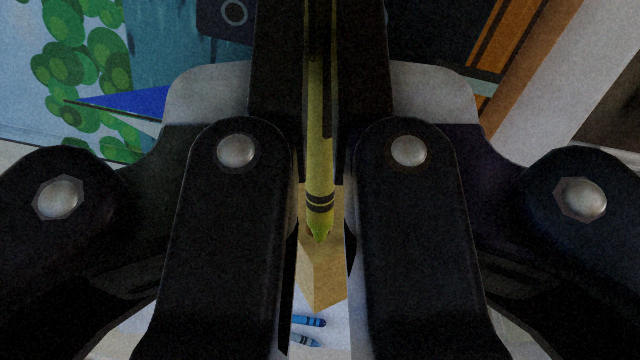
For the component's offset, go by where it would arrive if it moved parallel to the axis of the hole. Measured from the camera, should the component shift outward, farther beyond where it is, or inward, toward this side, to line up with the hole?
Outward
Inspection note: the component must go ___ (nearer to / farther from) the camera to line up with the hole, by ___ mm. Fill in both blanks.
Farther from, 7.0 mm
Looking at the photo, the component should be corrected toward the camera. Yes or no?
No
